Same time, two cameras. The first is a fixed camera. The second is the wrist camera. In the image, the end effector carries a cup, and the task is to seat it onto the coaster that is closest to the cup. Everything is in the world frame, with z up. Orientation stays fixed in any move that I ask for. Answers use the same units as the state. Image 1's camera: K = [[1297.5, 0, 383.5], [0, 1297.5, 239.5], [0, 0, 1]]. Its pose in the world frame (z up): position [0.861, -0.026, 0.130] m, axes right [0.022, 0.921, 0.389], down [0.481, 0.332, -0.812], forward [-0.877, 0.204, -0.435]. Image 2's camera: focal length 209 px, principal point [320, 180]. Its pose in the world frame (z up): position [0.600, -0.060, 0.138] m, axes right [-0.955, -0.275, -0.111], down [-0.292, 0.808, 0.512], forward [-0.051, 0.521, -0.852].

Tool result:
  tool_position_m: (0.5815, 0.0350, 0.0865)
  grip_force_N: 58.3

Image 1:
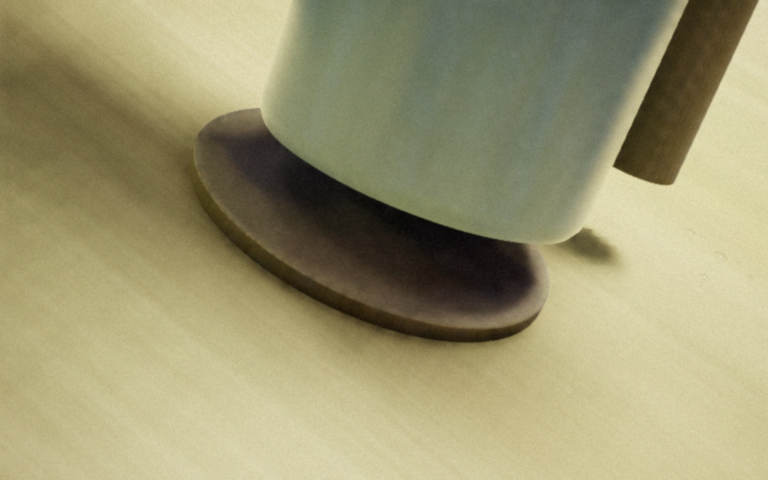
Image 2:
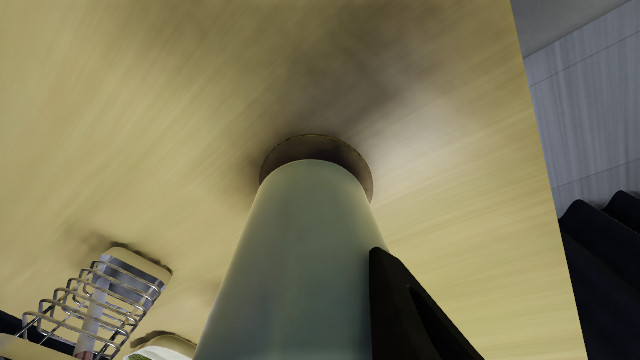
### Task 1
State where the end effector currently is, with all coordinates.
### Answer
(0.5815, 0.0350, 0.0865)
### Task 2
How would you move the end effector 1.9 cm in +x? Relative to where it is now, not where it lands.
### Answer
(0.0190, 0.0000, 0.0000)
